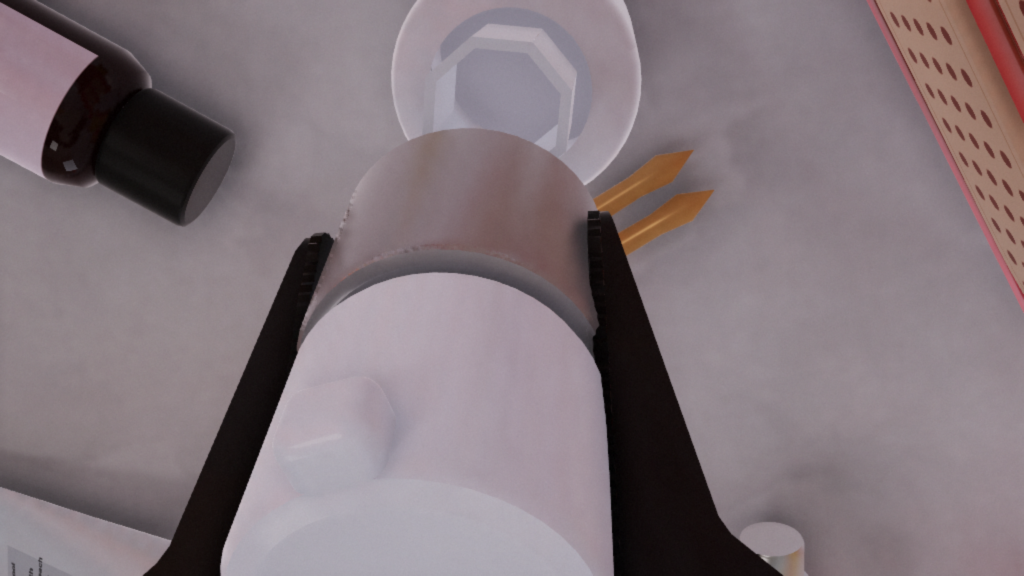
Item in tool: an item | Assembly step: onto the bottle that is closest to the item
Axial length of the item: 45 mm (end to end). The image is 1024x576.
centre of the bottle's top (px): (496, 114)
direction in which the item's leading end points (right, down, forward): [0.05, -0.54, 0.84]
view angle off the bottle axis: 11°
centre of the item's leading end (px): (474, 242)
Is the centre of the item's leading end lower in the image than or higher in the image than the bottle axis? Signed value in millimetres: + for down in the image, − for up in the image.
6.2
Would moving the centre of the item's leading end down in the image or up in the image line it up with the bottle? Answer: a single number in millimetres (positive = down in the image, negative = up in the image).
-6.2
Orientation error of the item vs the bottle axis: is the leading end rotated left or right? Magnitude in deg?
left, 2°
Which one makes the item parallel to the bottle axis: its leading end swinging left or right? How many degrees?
right, 2°
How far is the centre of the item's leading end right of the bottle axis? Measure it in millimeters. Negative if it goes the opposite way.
1.7
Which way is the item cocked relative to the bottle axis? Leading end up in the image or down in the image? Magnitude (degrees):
up, 13°
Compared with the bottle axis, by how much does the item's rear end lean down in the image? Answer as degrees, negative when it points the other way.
13
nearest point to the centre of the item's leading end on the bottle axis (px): (455, 179)
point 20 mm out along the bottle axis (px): (476, 145)
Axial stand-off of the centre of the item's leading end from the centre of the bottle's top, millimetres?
Hard to tell when looking along the axis: probably 24 to 38 mm. A side view would settle it.
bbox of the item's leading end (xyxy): [346, 122, 604, 347]
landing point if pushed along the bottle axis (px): (509, 161)
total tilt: 14°
